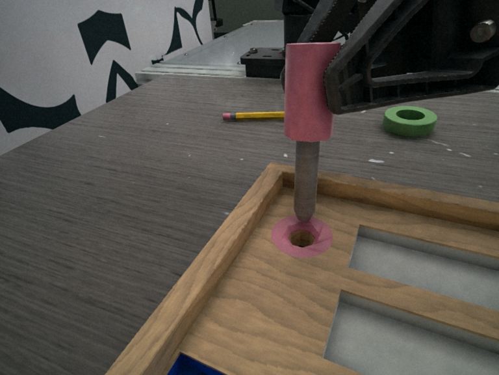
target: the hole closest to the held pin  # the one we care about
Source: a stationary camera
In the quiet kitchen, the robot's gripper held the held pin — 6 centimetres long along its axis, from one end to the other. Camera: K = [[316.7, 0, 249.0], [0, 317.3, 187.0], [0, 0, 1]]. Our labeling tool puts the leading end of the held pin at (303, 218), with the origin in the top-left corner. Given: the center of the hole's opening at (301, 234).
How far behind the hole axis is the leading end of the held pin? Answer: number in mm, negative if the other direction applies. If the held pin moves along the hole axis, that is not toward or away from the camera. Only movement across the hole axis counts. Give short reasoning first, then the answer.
Bottom at (303, 218), hole at (301, 234)
Gap along the axis ≈ 1.8 mm
Pushed straight in, it lands at (303, 222)
Its miss has a component of 12.7 px away from the viewer
Scale that way ≈ 1.83 px/mm
Offset = 12.7 / 1.83 = 6.9 mm
Final answer: 6.9
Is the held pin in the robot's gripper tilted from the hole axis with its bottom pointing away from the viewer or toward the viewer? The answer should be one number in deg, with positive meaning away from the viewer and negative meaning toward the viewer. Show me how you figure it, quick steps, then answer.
If it were straight, the held pin would be seen about 49° from end-on
It's seen about 60° from end-on
Its upper end leans 60 - 49 = 11° away from the viewer, so its bottom points toward the viewer
Final answer: -11
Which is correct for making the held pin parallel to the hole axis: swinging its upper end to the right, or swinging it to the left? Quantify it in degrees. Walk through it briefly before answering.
Bottom at (303, 218)
50 mm back along its center line: (311, 78)
If it were straight, that would be at (309, 85)
The difference has a component of 1.8 px to the right
At about 3.41 px/mm, that's 1.8 / 3.41 = 0.5 mm
Its upper end leans asin(0.5 / 50) = 1° that way, so its bottom points to the left
Final answer: left, 1°
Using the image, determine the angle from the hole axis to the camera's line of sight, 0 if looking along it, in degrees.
46°
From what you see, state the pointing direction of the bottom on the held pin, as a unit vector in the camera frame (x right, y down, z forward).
[0.03, 0.91, 0.42]
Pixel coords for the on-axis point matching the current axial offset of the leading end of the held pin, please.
(301, 231)
